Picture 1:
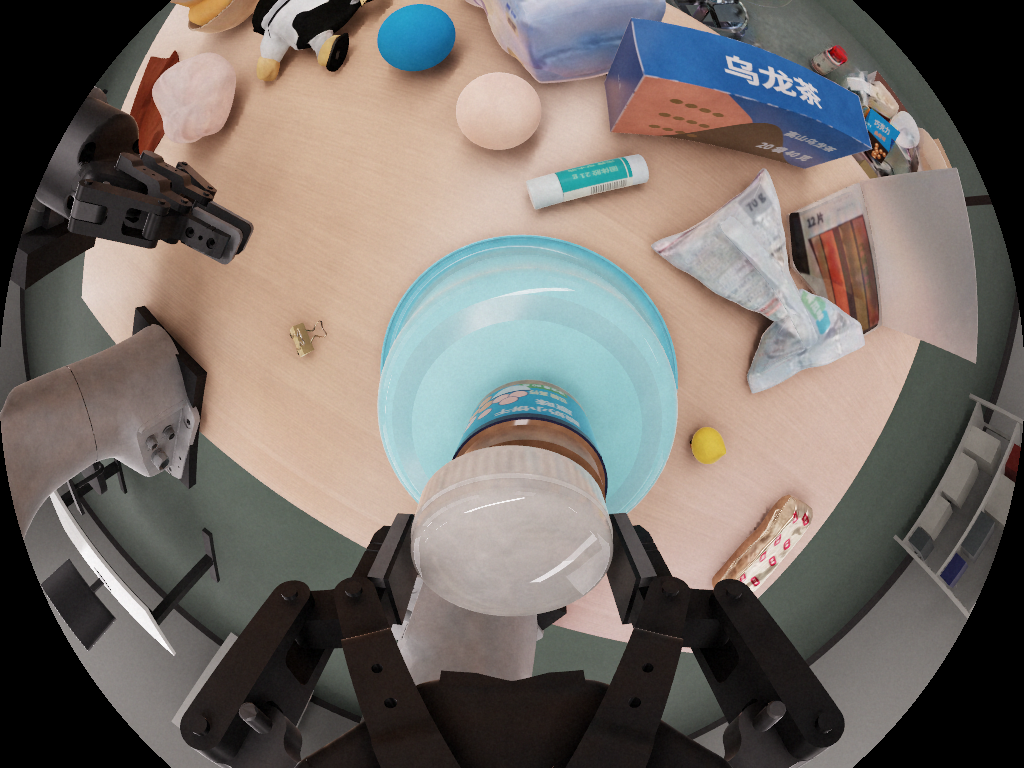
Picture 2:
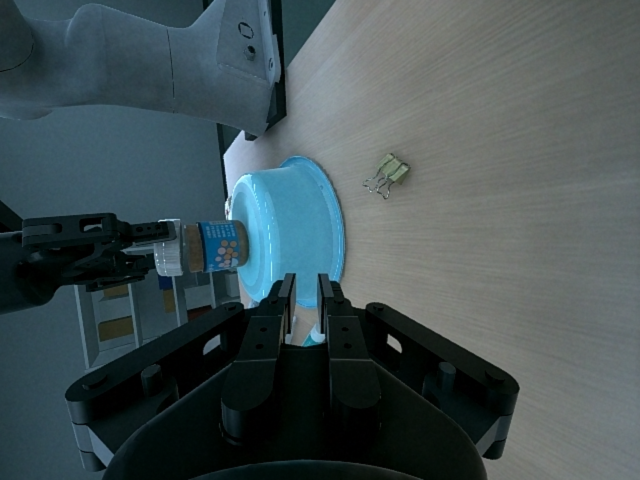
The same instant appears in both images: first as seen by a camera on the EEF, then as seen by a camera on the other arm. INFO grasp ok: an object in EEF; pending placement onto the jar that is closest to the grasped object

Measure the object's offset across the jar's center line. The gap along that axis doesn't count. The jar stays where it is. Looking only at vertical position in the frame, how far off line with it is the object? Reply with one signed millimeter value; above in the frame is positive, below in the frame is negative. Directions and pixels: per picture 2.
+2.8 mm
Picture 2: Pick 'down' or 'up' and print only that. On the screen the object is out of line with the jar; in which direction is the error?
up
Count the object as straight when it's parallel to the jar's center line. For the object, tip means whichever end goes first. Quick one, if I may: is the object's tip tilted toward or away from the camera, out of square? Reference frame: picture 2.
Toward
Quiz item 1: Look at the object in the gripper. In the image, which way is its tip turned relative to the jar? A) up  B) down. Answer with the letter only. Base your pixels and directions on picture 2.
B
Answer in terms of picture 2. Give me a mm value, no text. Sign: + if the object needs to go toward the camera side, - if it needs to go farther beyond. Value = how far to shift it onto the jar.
-4.5
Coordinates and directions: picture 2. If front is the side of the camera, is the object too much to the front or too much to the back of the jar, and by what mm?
Too much to the front, 4.5 mm.
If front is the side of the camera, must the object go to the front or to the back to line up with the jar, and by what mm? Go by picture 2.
To the back, 4.5 mm.
